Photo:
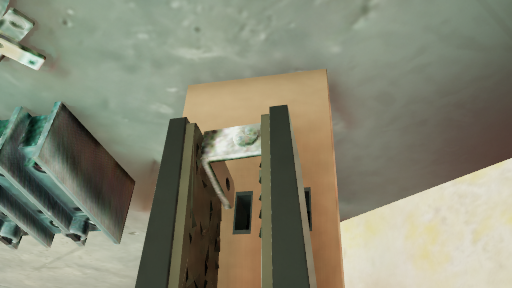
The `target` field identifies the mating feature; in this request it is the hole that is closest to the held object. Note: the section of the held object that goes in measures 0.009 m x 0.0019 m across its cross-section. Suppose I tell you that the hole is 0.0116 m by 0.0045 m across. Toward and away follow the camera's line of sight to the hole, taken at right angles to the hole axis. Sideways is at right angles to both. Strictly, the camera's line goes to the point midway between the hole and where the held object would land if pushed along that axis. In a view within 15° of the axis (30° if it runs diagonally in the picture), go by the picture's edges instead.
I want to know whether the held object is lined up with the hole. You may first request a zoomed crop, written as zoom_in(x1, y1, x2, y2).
zoom_in(100, 108, 280, 288)
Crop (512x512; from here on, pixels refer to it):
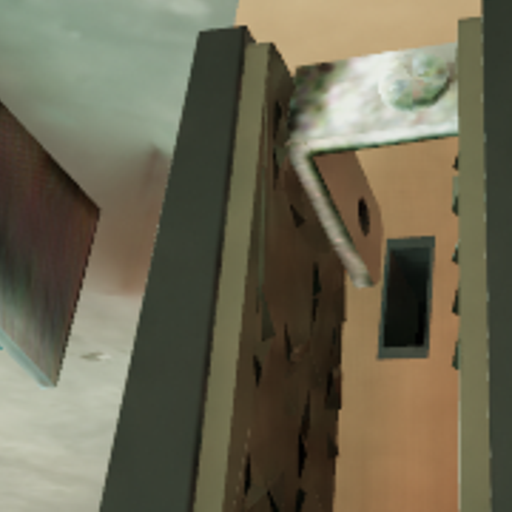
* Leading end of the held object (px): [372, 256]
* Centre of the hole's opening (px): [406, 296]
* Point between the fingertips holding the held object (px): [398, 105]
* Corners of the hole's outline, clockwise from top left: [390, 249], [430, 246], [424, 345], [382, 347]
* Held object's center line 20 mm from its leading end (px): [307, 119]
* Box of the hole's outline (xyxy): [382, 246, 430, 347]
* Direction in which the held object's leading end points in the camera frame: [0.23, 0.67, 0.71]
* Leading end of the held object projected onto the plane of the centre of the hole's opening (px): [408, 322]
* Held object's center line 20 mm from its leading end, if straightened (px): [309, 144]
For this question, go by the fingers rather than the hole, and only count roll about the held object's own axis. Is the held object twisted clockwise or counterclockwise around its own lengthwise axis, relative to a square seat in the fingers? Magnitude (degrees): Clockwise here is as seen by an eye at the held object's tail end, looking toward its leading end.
Counterclockwise, 1.2°
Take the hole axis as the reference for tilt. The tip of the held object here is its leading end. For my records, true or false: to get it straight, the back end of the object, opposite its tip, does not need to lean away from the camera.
True
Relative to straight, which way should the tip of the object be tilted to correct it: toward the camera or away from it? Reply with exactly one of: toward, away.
away
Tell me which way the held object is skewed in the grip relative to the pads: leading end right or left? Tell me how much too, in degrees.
Right, 1.8°
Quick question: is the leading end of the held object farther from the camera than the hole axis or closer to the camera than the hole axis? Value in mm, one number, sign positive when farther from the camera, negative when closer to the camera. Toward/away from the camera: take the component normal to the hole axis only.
-3
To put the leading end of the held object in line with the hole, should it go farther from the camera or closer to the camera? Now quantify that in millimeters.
Farther, 3 mm
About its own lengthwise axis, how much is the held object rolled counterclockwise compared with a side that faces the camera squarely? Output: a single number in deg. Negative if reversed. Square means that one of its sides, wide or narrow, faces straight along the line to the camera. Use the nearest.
-23.6
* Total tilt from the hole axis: 7.7°
